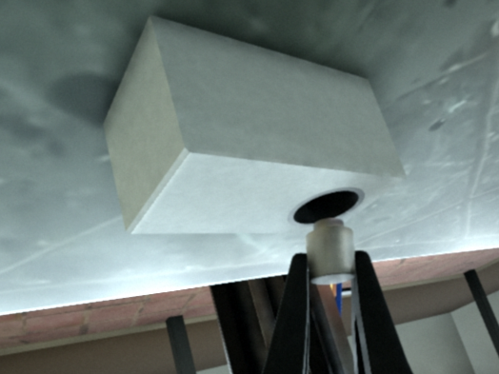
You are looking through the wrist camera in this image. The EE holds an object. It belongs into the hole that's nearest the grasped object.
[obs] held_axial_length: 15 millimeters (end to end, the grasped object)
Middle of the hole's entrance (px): [326, 208]
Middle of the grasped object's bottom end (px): [328, 222]
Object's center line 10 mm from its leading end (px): [332, 261]
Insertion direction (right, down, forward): [-0.30, -0.92, 0.26]
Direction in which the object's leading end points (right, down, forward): [-0.11, -0.96, 0.26]
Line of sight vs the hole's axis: 68 deg
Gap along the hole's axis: 1.3 mm
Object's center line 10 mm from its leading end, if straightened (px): [340, 259]
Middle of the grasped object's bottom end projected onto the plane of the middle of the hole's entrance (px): [326, 218]

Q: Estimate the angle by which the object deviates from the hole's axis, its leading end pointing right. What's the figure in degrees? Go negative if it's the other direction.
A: 11

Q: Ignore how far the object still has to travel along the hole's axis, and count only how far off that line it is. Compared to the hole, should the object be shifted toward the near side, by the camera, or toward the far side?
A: Toward the near side, 6.4 mm.
